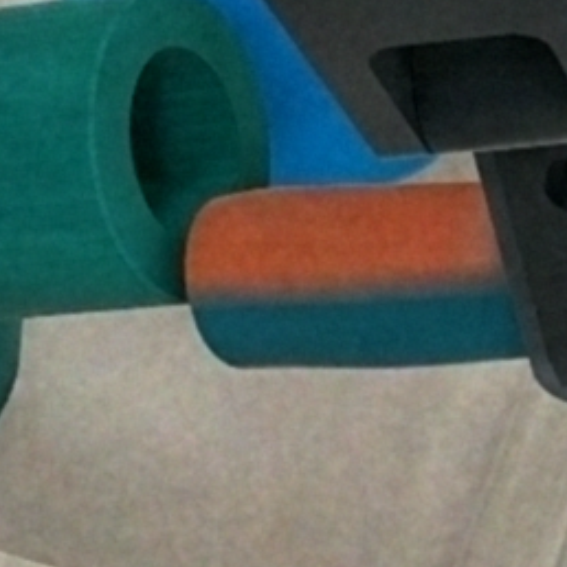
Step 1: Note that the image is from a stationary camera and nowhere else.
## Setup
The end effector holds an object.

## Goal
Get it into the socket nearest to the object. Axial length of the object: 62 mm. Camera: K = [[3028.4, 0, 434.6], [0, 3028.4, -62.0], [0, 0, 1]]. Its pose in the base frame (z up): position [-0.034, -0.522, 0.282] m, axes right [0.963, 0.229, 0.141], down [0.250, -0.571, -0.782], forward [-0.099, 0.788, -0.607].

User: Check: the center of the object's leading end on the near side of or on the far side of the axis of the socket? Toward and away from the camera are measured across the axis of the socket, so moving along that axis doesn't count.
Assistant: Far side
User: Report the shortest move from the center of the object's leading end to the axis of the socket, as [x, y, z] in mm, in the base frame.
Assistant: [-5.8, 8.2, 11.3]
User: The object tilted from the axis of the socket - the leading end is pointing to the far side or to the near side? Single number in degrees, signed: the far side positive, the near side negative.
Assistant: -1
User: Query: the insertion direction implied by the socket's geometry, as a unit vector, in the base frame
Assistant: [-0.86, 0.10, -0.51]
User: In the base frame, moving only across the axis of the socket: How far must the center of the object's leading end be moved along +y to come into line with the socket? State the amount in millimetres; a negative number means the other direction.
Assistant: +8
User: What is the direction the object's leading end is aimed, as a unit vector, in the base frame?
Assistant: [-0.87, 0.08, -0.49]
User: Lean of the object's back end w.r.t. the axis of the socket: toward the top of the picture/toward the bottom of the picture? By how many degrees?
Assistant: 1 degree down
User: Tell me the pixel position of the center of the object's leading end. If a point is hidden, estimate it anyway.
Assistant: [231, 280]
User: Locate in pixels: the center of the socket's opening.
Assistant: [185, 142]
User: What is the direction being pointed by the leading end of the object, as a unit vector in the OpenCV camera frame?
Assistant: [-0.89, 0.12, 0.45]
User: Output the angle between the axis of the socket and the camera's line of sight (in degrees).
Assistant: 57
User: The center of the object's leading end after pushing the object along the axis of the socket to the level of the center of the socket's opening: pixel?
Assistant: [205, 282]
